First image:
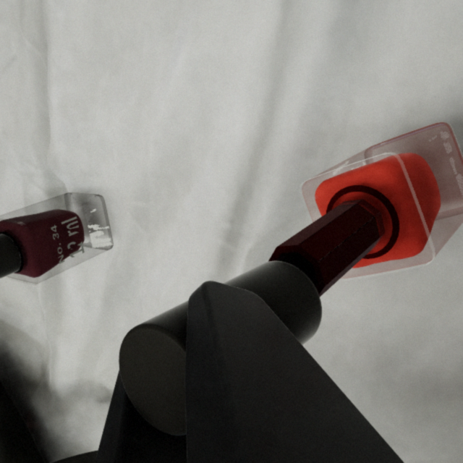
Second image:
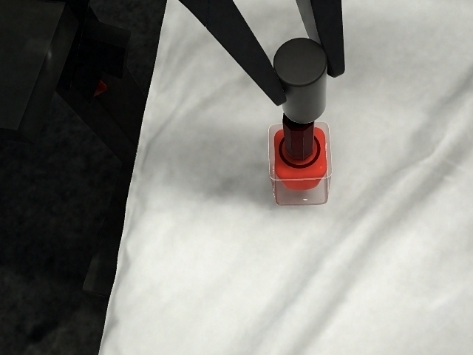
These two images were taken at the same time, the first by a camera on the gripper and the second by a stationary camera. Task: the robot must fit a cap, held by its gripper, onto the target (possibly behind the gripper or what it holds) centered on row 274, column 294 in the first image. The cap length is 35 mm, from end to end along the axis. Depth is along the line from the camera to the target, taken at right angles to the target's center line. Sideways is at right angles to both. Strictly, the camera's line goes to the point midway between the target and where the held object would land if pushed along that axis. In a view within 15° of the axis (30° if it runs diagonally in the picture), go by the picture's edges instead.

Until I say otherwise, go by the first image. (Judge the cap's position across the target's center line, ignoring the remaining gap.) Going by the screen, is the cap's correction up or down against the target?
The correction is up on the screen.

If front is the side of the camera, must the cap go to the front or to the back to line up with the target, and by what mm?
To the front, 3.5 mm.

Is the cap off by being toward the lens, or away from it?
Away from the lens, 3.5 mm.

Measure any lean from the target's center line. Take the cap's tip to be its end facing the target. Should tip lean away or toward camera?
toward

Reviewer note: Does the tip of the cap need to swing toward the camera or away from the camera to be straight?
The tip needs to swing 4.4° toward the camera.

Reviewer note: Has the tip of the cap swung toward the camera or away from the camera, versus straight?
The tip has swung 4.4° away from the camera.

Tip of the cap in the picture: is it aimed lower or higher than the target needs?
lower

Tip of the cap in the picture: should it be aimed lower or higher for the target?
higher

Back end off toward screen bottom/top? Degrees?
Toward screen top, 4.6°
